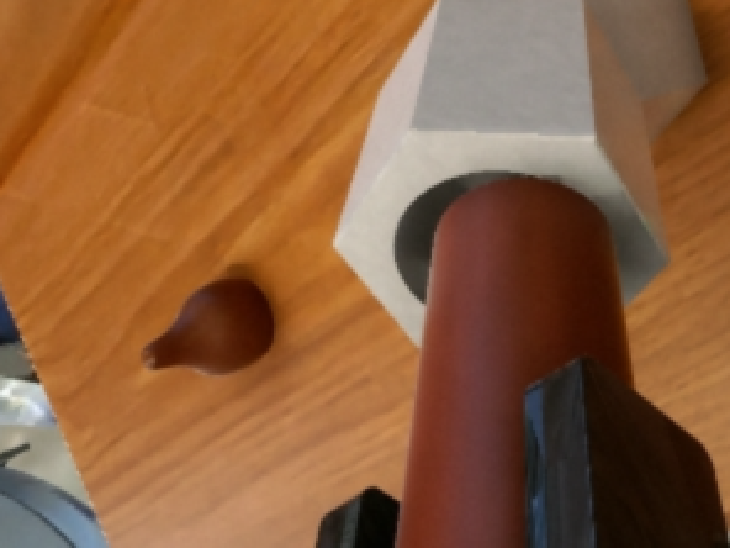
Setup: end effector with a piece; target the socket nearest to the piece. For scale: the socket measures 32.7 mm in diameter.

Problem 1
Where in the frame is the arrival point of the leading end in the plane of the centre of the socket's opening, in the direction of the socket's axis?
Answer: (523, 243)
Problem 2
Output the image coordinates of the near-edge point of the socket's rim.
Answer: (502, 170)
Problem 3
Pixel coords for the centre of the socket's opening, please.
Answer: (499, 256)
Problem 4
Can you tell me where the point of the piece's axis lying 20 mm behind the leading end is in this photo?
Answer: (524, 354)
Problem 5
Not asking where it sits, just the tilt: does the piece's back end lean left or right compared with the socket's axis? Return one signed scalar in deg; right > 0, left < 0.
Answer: 1
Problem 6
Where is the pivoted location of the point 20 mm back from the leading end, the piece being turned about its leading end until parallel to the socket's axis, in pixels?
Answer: (520, 354)
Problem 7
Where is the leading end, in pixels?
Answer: (523, 247)
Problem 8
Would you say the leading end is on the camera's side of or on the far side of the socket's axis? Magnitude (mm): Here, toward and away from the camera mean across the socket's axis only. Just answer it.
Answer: 2.8 mm to the camera's side
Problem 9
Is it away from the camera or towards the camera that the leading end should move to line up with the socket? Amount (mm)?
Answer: 2.8 mm away
